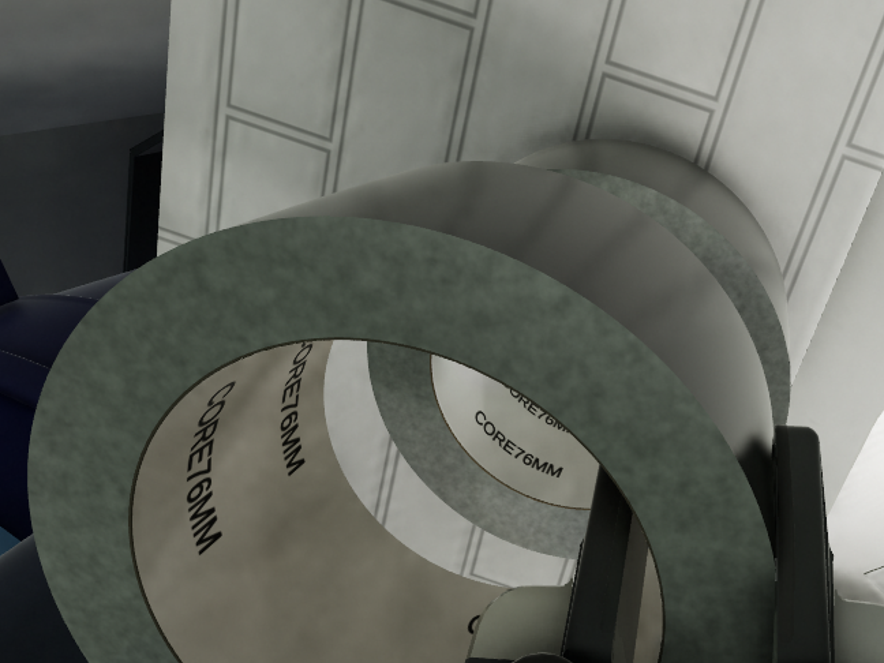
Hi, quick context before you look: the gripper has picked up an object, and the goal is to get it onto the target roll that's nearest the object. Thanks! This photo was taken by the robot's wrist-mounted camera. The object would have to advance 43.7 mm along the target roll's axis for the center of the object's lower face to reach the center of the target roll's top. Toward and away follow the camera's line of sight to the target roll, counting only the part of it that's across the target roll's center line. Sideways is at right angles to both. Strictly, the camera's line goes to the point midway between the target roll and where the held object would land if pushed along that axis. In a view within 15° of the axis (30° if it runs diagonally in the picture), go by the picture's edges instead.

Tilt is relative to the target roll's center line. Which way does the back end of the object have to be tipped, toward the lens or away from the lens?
Away from the lens

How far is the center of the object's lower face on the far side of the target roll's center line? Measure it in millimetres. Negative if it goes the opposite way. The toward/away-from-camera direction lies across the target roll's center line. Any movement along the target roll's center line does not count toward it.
-8

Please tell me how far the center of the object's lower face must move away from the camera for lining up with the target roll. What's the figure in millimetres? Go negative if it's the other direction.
8
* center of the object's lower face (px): (506, 431)
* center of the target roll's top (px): (573, 384)
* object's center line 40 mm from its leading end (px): (420, 555)
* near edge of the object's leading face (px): (638, 205)
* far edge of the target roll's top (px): (484, 531)
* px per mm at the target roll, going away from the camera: 3.3
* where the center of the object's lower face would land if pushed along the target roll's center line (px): (562, 345)
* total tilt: 1.9°
